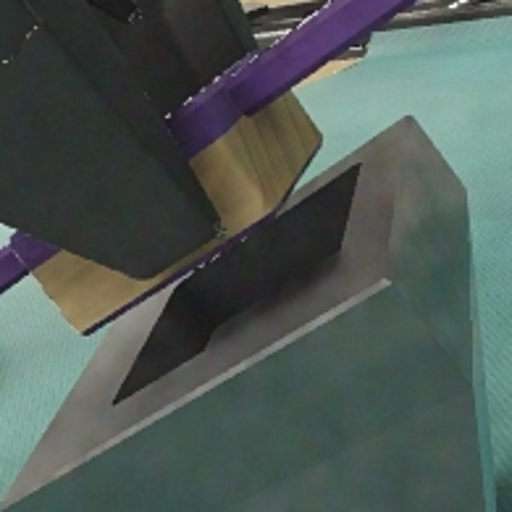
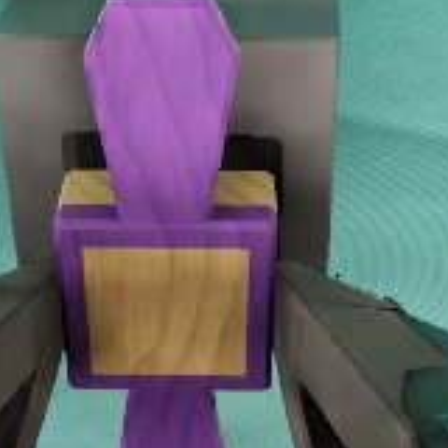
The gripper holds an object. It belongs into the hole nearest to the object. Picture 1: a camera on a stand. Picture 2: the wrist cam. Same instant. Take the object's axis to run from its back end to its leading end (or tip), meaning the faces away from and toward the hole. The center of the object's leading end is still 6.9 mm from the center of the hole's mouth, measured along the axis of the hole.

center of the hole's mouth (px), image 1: x=241, y=278
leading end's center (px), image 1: x=209, y=237
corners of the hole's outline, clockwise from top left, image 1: x=176, y=284, x=362, y=159, x=335, y=270, x=107, y=409
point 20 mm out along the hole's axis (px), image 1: x=144, y=161
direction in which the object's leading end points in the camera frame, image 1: [0.60, 0.78, 0.17]
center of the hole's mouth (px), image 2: x=173, y=229
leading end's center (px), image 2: x=171, y=252
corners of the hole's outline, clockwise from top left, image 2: x=59, y=131, x=283, y=136, x=278, y=319, x=77, y=310
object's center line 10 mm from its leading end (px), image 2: x=168, y=290
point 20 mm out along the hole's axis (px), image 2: x=157, y=300
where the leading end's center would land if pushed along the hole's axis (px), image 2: x=176, y=229
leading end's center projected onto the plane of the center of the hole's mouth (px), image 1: x=241, y=277

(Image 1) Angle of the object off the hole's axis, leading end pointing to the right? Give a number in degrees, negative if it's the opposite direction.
-3

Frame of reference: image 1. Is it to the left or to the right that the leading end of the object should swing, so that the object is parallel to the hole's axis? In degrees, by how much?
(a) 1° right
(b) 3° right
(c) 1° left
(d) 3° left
b

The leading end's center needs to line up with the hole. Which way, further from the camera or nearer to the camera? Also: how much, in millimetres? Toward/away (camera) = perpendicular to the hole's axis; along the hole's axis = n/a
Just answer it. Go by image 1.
nearer, 0.4 mm

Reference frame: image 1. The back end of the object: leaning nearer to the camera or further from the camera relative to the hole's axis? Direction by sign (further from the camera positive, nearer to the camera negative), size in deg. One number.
4
